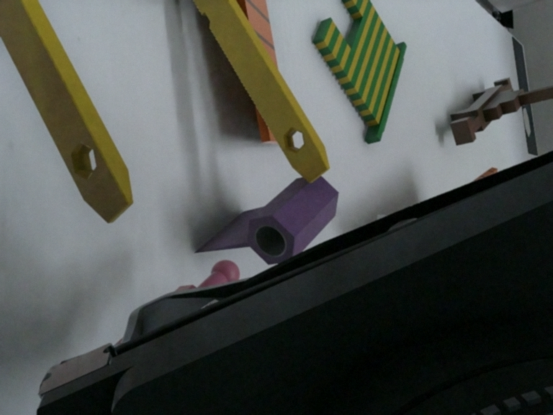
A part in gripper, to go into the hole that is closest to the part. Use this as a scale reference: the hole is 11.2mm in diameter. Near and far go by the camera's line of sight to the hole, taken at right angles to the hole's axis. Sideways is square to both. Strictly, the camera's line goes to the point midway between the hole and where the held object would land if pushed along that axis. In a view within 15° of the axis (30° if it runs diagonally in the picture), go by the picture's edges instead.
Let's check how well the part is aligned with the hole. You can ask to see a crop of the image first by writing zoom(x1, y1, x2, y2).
zoom(180, 190, 300, 310)
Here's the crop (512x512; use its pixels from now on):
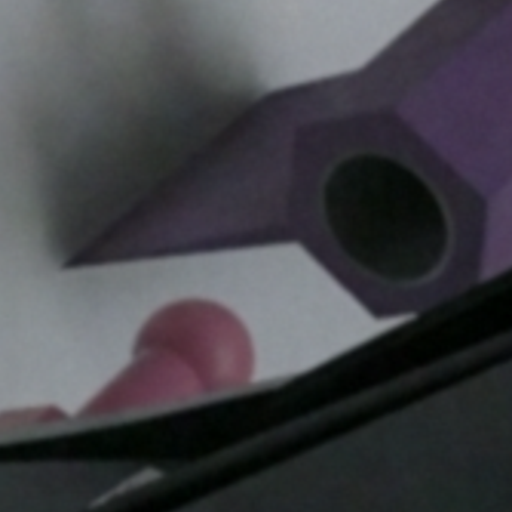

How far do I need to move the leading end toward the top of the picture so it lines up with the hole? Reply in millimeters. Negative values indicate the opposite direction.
-2.4

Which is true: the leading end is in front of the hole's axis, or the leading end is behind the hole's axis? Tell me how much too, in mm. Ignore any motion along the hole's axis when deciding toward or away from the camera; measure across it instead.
0.2 mm behind

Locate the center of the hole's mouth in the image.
[384, 218]

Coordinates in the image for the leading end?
[225, 328]

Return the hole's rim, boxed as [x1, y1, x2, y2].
[323, 154, 447, 280]

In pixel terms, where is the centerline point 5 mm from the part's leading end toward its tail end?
[189, 363]

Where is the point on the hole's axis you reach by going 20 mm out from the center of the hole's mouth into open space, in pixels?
[252, 346]

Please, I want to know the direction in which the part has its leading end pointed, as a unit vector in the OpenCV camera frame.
[0.48, -0.43, 0.76]

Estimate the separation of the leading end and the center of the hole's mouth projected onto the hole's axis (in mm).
20.5

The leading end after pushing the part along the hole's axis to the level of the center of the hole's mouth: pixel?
[362, 197]

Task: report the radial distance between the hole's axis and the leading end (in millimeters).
2.4
